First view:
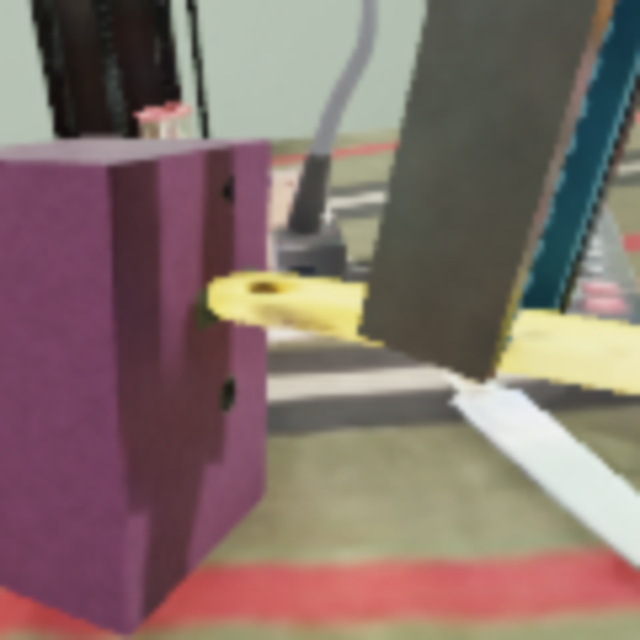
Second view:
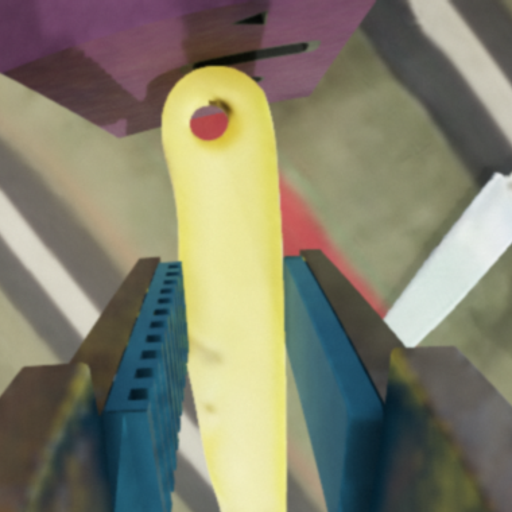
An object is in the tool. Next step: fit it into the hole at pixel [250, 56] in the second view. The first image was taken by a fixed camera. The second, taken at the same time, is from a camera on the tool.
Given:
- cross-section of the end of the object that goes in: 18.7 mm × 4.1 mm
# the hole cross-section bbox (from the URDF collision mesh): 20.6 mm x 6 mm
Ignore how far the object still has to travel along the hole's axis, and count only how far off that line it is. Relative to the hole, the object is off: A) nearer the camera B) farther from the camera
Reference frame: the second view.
A

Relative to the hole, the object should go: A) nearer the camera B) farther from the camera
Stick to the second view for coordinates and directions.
B

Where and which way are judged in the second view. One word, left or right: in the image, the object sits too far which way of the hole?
left

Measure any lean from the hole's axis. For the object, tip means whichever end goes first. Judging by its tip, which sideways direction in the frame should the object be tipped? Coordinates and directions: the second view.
Left

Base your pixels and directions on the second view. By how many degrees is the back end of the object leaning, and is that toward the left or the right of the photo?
8°, toward the left.
